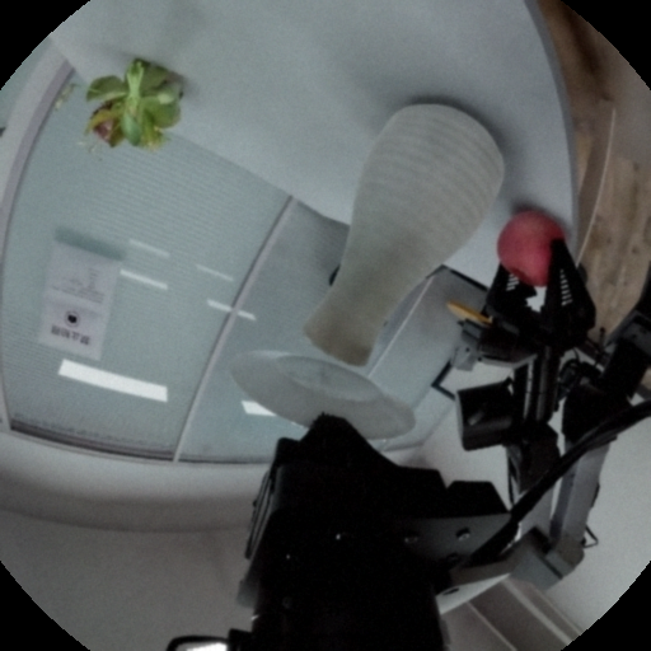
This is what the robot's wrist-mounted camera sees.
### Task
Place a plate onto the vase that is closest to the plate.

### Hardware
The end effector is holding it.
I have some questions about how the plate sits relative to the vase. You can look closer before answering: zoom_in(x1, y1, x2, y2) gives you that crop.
zoom_in(250, 270, 430, 450)
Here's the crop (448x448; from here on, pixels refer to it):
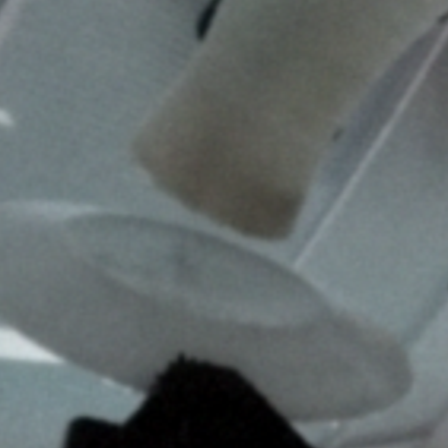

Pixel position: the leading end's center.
(195, 263)

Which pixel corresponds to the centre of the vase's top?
(209, 187)

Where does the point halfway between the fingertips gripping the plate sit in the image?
(204, 375)

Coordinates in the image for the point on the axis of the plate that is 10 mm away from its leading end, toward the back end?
(186, 290)

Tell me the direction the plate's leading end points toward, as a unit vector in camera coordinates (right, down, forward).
[0.30, -0.95, -0.11]

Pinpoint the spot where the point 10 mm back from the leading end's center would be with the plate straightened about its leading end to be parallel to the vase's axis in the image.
(180, 287)

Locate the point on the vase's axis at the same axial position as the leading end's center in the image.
(171, 250)

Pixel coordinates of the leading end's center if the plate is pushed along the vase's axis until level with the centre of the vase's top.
(234, 201)

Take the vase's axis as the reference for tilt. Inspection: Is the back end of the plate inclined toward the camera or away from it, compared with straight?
The back end is inclined 5° toward the camera.

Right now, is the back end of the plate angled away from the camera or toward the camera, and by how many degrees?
Toward the camera, 5 degrees

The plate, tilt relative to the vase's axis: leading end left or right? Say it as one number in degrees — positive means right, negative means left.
-13

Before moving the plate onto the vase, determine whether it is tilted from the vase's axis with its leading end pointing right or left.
Left

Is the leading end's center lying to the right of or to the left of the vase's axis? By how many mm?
9.0 mm right
